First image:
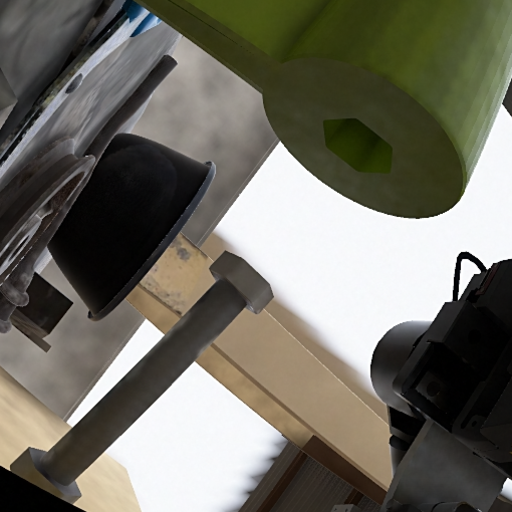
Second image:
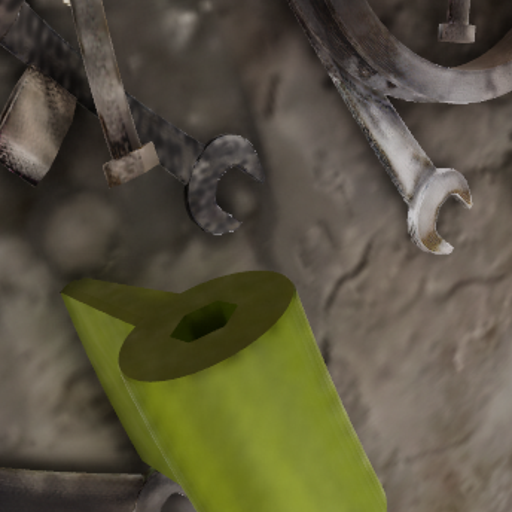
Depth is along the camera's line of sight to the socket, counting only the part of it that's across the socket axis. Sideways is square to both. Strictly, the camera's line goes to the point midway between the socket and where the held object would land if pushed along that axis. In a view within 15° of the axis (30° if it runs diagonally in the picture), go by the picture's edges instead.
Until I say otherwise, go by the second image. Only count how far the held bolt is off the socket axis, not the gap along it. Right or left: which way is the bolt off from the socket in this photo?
It's off to the left.

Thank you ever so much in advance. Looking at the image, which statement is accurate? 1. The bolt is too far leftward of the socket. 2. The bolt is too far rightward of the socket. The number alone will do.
1

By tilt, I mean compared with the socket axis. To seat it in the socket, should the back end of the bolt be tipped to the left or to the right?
right

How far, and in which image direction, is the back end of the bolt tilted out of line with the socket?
4° to the left

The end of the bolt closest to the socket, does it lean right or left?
It leans right.
